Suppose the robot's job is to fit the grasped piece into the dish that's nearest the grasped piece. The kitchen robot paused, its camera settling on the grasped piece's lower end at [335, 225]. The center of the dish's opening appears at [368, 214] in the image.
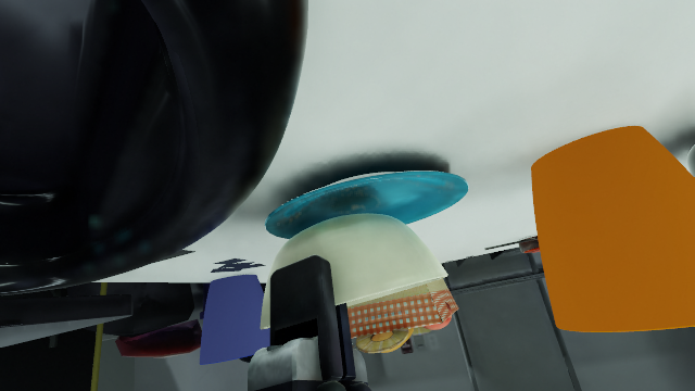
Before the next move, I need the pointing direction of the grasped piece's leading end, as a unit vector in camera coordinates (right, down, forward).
[-0.26, -0.91, 0.32]
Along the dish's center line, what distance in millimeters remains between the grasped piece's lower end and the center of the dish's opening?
4 mm
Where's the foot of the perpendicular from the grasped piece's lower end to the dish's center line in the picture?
[369, 222]
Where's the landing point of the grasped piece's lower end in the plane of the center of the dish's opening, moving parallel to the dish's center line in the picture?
[334, 217]
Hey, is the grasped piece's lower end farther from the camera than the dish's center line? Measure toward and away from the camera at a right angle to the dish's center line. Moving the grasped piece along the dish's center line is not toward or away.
No
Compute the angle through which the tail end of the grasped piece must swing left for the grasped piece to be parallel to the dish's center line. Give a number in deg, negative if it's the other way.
5
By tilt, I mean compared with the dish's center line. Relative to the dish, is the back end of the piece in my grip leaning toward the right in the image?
Yes
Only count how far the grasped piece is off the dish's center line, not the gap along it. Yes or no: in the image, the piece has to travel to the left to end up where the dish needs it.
No
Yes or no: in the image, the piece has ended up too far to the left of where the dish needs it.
Yes
